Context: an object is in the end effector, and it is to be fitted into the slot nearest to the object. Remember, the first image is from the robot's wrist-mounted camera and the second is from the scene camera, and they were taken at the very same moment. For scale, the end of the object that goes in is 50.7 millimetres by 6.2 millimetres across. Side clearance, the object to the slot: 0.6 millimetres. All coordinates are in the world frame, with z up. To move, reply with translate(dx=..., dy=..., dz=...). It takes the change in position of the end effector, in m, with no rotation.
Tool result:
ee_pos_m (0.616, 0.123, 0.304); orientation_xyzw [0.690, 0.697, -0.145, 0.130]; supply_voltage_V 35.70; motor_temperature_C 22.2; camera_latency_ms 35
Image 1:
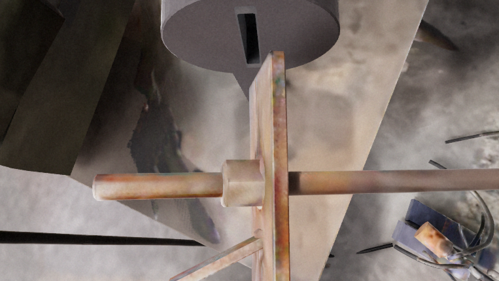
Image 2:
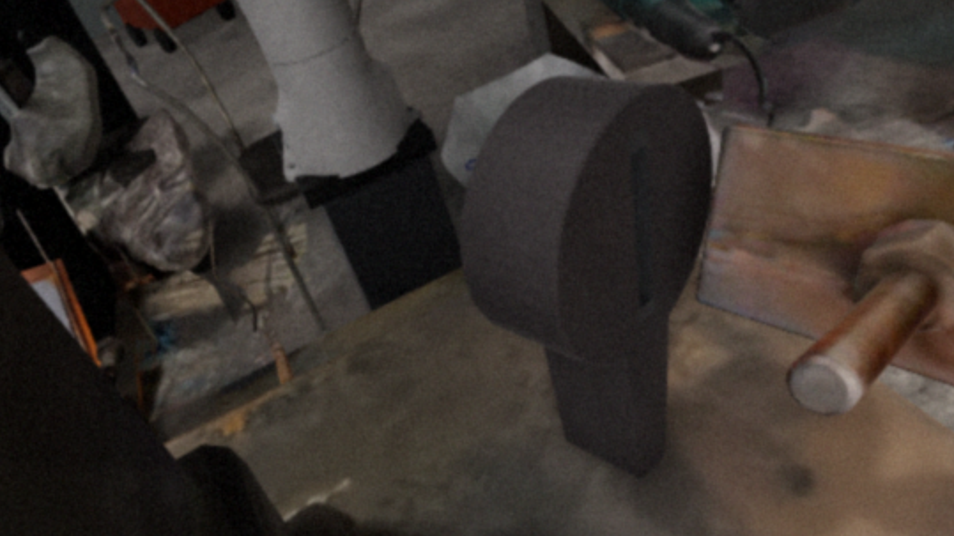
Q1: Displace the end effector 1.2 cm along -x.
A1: translate(dx=-0.012, dy=0.000, dz=0.000)
